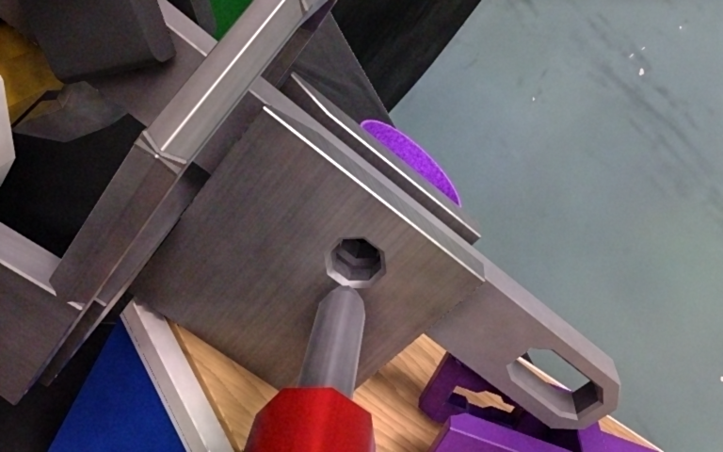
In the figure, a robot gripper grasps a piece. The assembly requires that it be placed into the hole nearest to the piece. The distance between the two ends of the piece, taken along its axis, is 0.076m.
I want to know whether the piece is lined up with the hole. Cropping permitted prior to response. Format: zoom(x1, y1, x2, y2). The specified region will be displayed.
zoom(230, 210, 470, 450)
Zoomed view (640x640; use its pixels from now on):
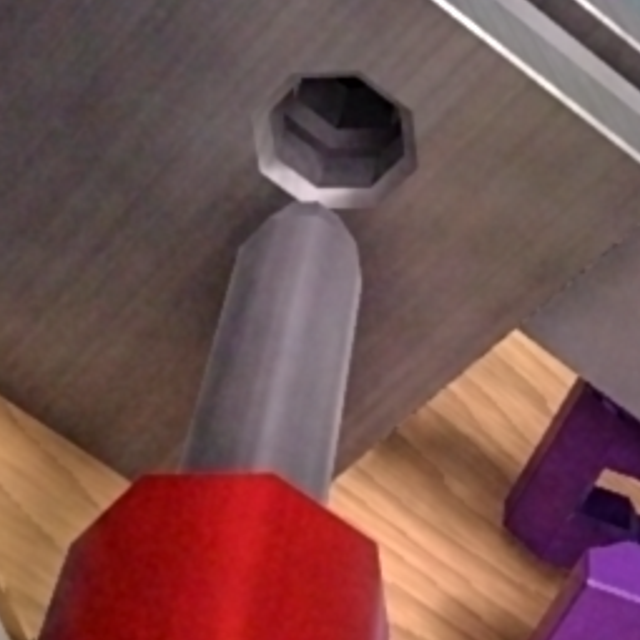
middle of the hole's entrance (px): (335, 141)
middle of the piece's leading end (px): (309, 224)
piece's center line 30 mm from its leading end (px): (241, 539)
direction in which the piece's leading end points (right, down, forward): [0.10, -0.46, 0.88]
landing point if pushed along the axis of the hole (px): (312, 213)
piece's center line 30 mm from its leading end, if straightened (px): (222, 550)

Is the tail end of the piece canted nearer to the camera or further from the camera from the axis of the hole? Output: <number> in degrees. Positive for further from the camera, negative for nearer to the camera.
-2

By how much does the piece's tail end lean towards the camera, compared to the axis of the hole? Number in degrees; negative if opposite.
2

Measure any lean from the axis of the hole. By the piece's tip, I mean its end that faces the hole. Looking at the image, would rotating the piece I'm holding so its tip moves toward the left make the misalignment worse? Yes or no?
Yes

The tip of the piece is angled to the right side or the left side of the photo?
It is angled to the left side.

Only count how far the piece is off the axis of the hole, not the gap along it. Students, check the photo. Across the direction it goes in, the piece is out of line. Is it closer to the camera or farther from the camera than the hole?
Farther
